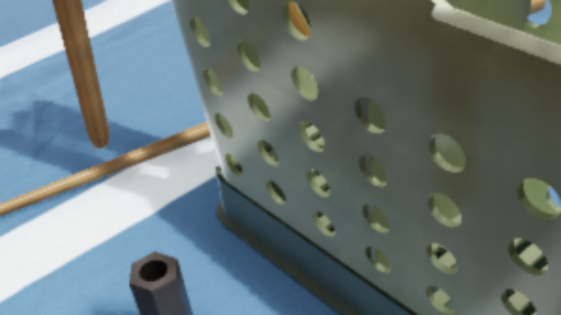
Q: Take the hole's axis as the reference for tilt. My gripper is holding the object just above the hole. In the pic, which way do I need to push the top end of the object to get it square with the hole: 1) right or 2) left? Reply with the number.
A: 2
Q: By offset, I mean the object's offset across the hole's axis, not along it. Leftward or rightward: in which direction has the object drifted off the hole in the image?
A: Leftward
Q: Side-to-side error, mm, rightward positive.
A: -1.9 mm
